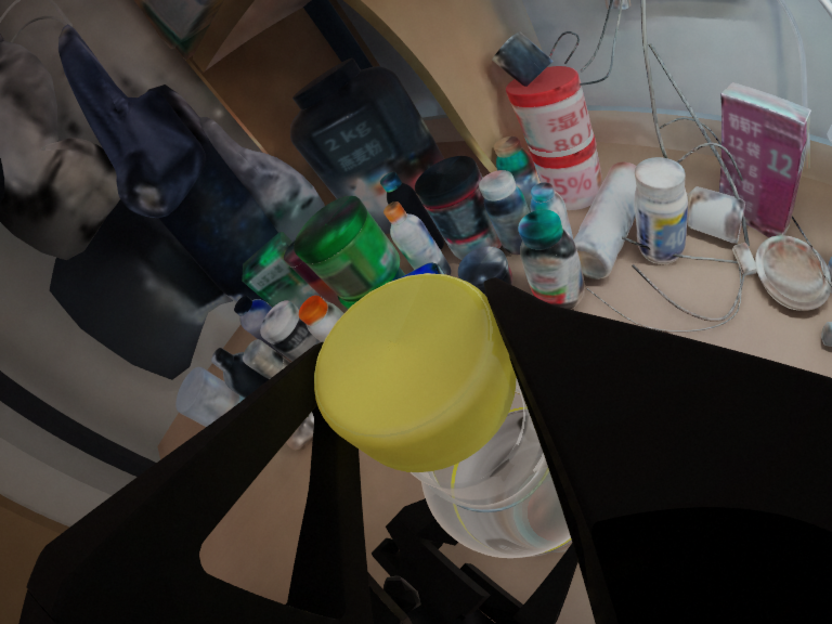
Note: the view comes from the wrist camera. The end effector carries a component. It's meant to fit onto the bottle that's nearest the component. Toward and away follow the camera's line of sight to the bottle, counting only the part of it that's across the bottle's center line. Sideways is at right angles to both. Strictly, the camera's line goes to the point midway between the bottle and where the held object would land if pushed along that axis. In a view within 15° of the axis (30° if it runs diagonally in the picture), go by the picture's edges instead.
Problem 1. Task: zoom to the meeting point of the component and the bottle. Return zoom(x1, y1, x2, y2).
zoom(340, 220, 680, 560)
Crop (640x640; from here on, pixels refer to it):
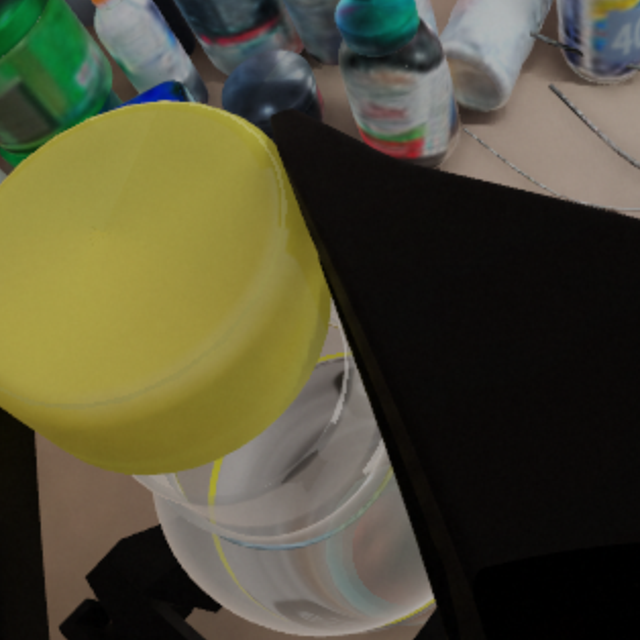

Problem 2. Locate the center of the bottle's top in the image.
(220, 372)

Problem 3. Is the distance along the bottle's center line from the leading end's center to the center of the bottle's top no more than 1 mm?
no

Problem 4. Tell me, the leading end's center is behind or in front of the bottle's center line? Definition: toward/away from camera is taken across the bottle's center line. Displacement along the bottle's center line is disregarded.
behind

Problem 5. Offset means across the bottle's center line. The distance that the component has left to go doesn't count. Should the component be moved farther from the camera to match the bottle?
No

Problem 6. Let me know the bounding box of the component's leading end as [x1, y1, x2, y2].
[22, 184, 332, 477]

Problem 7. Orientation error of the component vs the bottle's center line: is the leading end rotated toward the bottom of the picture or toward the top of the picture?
down

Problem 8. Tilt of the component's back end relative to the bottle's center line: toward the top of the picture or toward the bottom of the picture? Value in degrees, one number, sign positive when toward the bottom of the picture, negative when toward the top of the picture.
-6

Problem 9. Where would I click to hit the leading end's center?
(166, 316)

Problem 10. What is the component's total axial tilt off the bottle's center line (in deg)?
6°
